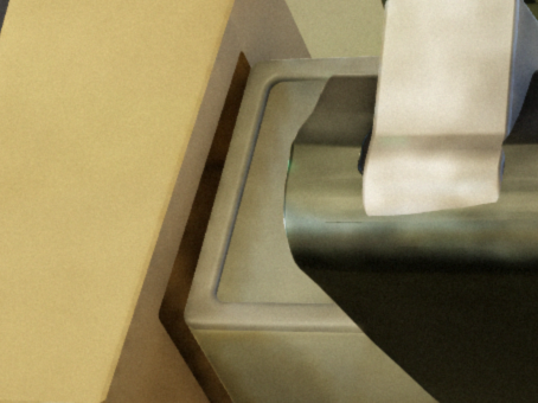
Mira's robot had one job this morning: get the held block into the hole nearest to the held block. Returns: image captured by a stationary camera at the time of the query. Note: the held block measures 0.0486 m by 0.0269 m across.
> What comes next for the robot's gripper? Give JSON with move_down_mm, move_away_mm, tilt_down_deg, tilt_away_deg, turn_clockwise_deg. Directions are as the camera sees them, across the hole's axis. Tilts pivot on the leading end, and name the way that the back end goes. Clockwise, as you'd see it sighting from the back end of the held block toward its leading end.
{"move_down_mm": -0.3, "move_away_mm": -0.4, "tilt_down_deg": 0, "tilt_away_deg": -2, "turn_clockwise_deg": 2}
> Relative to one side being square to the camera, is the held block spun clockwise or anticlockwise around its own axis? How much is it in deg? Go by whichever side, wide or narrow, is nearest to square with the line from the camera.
clockwise, 35°
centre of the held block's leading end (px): (244, 236)
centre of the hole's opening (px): (233, 234)
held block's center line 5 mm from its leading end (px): (275, 236)
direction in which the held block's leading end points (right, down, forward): [-0.90, 0.04, 0.43]
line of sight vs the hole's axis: 66°
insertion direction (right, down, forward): [-0.89, 0.04, 0.45]
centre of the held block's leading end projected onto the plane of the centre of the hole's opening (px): (234, 236)
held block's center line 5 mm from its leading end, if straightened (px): (275, 236)
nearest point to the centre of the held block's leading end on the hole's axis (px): (243, 234)
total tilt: 2°
